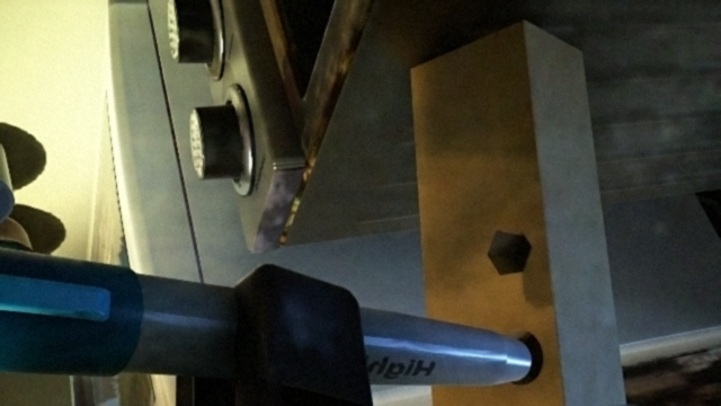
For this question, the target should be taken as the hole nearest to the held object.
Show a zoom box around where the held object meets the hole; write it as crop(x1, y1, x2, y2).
crop(360, 86, 680, 406)
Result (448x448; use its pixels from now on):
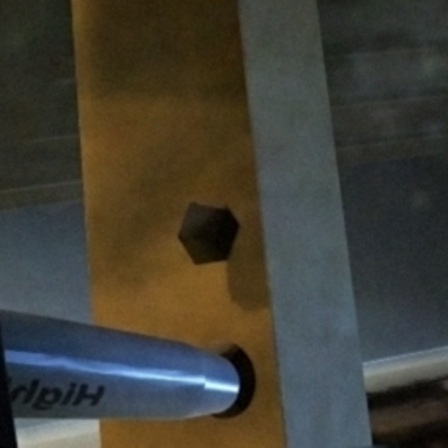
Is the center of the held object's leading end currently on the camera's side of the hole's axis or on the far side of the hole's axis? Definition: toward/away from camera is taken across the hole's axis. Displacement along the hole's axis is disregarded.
Camera's side
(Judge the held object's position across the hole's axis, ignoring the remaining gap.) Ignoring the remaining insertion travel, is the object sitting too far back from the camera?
No.
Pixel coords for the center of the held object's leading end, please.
[216, 384]
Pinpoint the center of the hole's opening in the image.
[221, 379]
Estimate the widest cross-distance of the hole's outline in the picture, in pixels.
79 px
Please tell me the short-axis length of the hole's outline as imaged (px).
65 px
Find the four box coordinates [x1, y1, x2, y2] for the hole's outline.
[189, 340, 255, 419]
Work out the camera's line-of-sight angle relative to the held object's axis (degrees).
35°
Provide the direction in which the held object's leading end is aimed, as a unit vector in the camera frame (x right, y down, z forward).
[0.72, 0.20, 0.67]
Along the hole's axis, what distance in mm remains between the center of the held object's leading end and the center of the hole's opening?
12.6 mm
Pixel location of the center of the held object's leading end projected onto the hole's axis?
[180, 379]
